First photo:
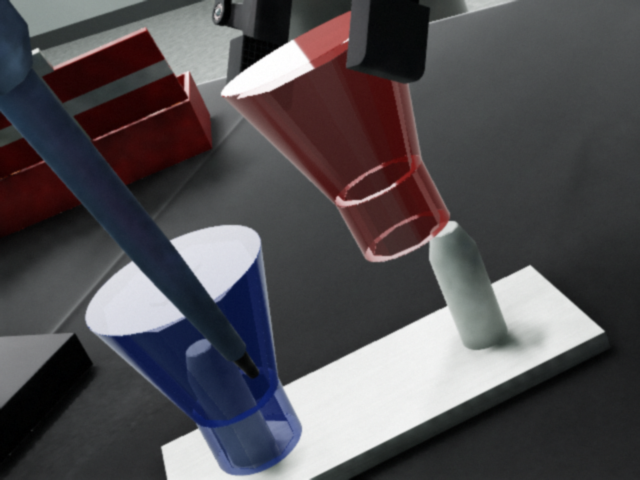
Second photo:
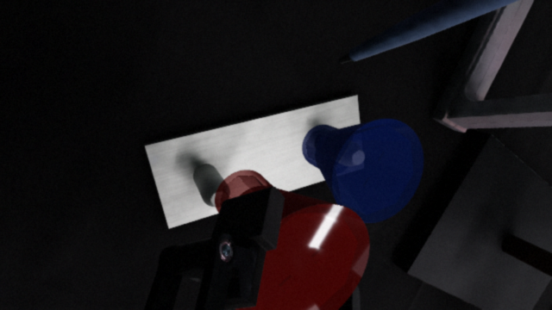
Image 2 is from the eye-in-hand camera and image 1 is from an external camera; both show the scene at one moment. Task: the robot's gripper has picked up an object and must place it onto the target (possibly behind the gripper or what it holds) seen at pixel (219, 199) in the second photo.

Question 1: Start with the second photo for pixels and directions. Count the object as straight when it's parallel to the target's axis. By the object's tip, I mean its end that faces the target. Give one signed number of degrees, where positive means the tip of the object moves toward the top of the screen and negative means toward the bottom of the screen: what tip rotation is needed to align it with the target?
-7

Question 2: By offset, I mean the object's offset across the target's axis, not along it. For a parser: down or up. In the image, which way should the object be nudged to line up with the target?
down

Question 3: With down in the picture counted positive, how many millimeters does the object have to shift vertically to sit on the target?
1.2 mm

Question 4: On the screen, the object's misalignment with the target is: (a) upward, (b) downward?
(a) upward

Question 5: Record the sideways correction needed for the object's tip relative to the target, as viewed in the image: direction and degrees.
Right, 6°

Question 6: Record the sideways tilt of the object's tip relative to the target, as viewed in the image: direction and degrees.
Left, 6°

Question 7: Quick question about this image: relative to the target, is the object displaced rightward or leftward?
It's displaced rightward.
